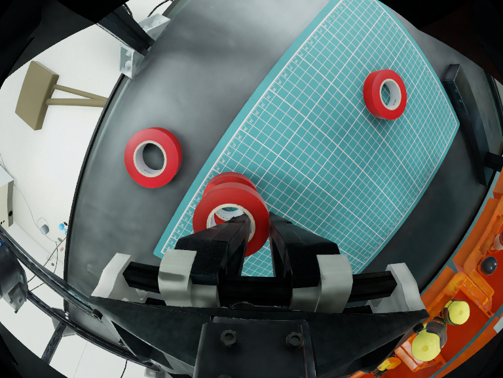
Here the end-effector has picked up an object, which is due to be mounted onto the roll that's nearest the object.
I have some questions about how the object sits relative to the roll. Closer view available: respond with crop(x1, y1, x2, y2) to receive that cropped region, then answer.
crop(170, 140, 310, 280)
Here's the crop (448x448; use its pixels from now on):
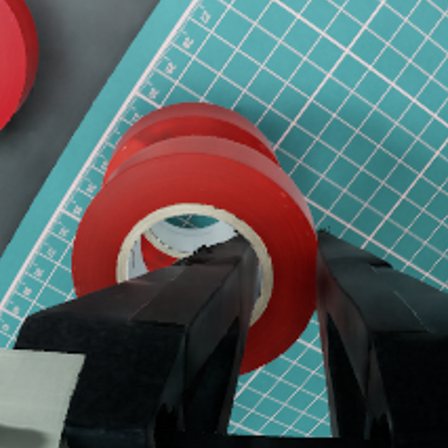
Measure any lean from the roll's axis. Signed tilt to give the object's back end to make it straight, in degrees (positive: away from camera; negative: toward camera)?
+6°
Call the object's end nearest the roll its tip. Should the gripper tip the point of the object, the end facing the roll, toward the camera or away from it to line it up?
Toward the camera
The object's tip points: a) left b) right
b
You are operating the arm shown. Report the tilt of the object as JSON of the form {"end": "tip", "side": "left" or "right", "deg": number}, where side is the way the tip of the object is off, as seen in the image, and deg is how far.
{"end": "tip", "side": "right", "deg": 6}
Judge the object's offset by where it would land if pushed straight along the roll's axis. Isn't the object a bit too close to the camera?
Yes
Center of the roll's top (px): [193, 209]
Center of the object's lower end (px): [201, 247]
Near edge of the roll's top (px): [189, 116]
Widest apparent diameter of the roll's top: 190 px
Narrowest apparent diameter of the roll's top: 172 px
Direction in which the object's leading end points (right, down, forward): [0.00, -0.26, 0.97]
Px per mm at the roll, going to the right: 3.2
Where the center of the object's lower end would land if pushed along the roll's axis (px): [198, 190]
